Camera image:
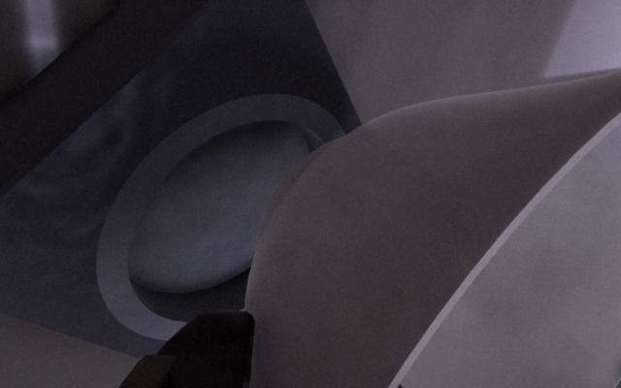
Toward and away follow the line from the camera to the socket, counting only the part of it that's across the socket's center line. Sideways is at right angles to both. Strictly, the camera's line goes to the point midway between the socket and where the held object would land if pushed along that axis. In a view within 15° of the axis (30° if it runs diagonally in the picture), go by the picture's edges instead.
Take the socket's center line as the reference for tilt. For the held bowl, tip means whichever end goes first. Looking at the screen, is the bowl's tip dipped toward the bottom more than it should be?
Yes

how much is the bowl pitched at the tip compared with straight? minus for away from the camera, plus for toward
-7.0°

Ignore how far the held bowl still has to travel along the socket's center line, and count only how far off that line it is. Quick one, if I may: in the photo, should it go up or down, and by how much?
Down, 21 mm

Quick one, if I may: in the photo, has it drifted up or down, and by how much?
Up, 21 mm
